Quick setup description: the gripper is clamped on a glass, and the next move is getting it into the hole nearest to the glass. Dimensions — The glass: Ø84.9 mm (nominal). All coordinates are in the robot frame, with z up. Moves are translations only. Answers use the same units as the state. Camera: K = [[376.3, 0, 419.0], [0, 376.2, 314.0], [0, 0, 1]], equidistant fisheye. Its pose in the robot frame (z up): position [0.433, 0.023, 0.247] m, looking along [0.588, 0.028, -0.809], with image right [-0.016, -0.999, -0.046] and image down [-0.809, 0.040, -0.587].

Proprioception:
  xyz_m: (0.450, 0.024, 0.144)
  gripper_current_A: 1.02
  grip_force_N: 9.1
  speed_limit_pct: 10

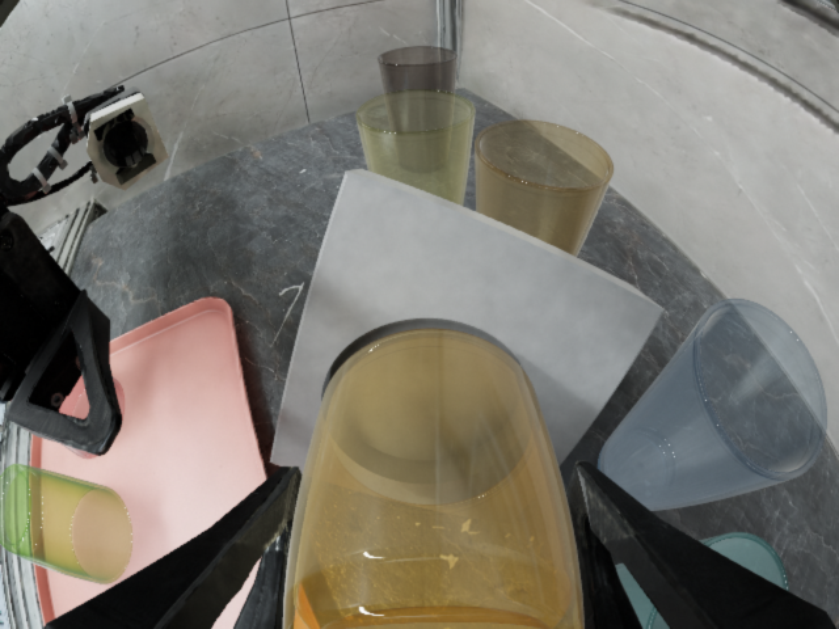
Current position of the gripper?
(0.450, 0.024, 0.144)
